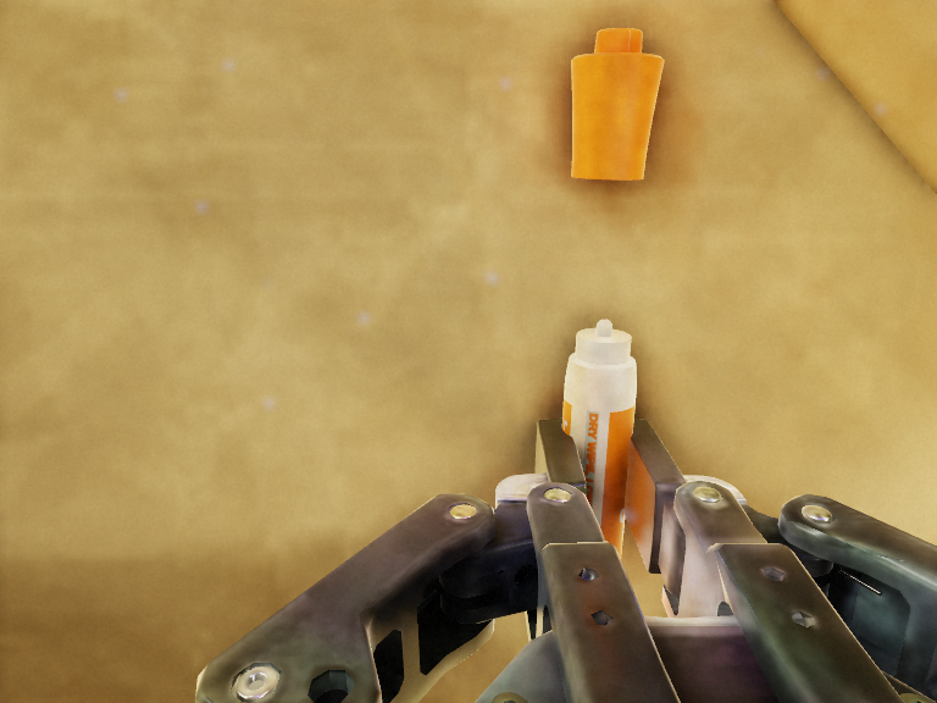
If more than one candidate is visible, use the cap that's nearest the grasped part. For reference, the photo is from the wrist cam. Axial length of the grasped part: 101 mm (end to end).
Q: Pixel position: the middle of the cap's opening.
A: [606, 177]
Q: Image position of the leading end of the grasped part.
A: [605, 319]
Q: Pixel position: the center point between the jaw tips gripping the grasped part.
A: [588, 452]
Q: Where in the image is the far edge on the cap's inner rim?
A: [607, 175]
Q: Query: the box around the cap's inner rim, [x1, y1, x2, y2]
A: [575, 175, 639, 179]
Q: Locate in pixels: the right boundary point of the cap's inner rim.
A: [640, 178]
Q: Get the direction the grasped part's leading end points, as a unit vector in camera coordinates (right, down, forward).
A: [0.01, -0.95, -0.31]
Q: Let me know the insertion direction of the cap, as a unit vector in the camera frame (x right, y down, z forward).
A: [0.02, -0.95, -0.32]
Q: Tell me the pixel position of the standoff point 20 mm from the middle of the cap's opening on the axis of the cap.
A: [598, 268]
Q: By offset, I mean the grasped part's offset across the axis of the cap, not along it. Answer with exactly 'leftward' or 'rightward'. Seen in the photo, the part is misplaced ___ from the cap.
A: rightward
